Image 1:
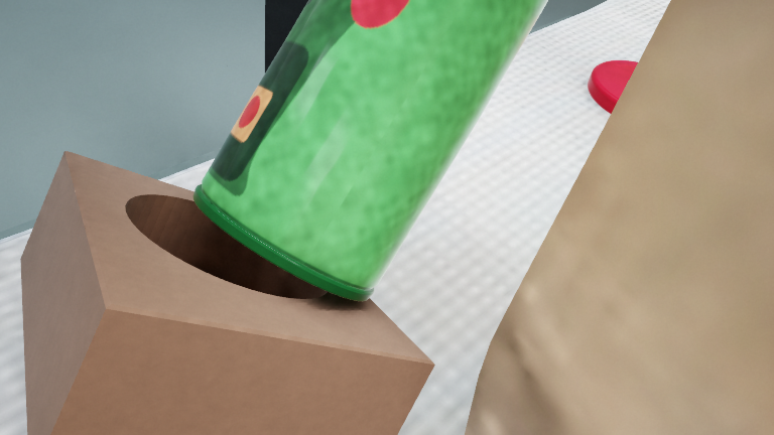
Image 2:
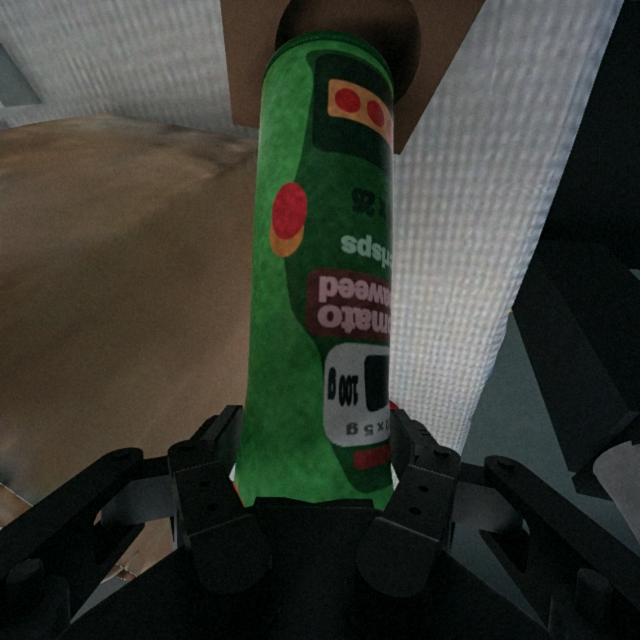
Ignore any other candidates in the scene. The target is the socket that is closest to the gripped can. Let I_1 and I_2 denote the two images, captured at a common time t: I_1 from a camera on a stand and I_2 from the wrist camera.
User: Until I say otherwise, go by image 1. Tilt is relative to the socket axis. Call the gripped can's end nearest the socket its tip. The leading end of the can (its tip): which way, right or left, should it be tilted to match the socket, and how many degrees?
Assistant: Right, 6.0°

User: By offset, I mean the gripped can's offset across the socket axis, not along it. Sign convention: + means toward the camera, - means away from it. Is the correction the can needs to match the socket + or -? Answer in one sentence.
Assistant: The correction is +.

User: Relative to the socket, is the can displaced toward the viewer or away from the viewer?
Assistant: Away from the viewer

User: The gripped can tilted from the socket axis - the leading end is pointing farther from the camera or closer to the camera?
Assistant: closer

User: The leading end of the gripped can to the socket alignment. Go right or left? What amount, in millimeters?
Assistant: 15.0 mm left

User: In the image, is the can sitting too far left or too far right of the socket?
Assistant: Right
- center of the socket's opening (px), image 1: (233, 243)
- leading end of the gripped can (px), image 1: (283, 246)
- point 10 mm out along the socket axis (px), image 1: (246, 216)
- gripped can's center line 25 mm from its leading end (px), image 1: (322, 182)
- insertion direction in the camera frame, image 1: [-0.45, 0.88, 0.14]
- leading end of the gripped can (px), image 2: (327, 96)
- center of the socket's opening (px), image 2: (346, 63)
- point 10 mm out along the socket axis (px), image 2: (346, 79)
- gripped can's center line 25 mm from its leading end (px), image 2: (326, 139)
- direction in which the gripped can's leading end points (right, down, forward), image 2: [0.04, -0.99, 0.14]
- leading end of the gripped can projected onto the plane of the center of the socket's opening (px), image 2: (328, 88)
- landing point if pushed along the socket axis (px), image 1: (276, 261)

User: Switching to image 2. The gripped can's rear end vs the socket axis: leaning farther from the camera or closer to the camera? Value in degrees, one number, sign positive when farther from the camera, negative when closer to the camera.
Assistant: 7.9

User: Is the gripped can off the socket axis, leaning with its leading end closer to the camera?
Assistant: yes
